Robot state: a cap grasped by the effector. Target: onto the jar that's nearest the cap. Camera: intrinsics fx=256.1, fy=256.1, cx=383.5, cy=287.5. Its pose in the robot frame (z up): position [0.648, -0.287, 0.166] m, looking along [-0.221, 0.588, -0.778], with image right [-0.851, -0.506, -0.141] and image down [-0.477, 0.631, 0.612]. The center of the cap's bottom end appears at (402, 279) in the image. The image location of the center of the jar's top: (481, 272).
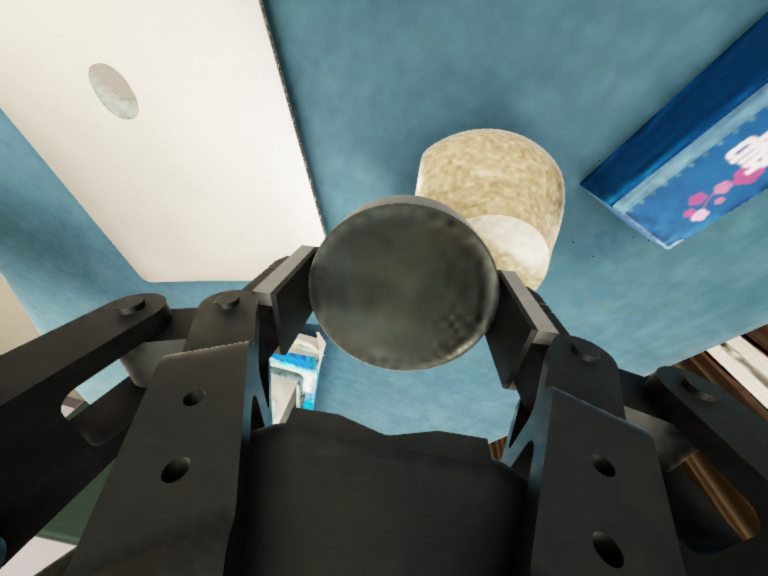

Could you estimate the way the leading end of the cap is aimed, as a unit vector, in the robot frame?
[-0.06, 0.17, -0.98]
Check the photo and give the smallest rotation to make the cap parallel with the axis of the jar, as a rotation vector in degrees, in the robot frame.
[-10, -4, 0]
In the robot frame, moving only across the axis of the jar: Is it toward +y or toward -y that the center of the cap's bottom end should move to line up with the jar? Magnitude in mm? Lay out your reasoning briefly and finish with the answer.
Move to the right ≈ 33.2 mm, along [-0.74, -0.67, 0.00]
Move away from the viewer ≈ 11.2 mm, along [-0.67, 0.74, 0.00]
y: 33.2 × -0.67 + 11.2 × 0.74 = -14.0 mm
Answer: 14.0 mm -y
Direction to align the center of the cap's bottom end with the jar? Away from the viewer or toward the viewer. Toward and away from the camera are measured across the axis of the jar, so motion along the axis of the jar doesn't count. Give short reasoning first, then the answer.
Leading end at (402, 279), jar at (481, 272)
Gap along the axis ≈ 16.5 mm
Pushed straight on, it lands at (405, 258)
Its miss has a component of 20.7 px toward the viewer
Scale that way ≈ 1.85 px/mm
Offset = 20.7 / 1.85 = 11.2 mm
Answer: away
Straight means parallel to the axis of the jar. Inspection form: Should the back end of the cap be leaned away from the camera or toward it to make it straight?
The back end should be leaned 10° away from the camera.
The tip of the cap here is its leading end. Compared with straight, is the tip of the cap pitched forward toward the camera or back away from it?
The tip is pitched back away from the camera.
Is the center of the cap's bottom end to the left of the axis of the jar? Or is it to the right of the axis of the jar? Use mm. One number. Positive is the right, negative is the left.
-33.2
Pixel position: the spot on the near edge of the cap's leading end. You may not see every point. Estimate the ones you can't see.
(388, 195)
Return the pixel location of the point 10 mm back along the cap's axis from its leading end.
(401, 290)
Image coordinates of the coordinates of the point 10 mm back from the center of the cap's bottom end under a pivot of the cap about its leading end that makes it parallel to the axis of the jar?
(400, 294)
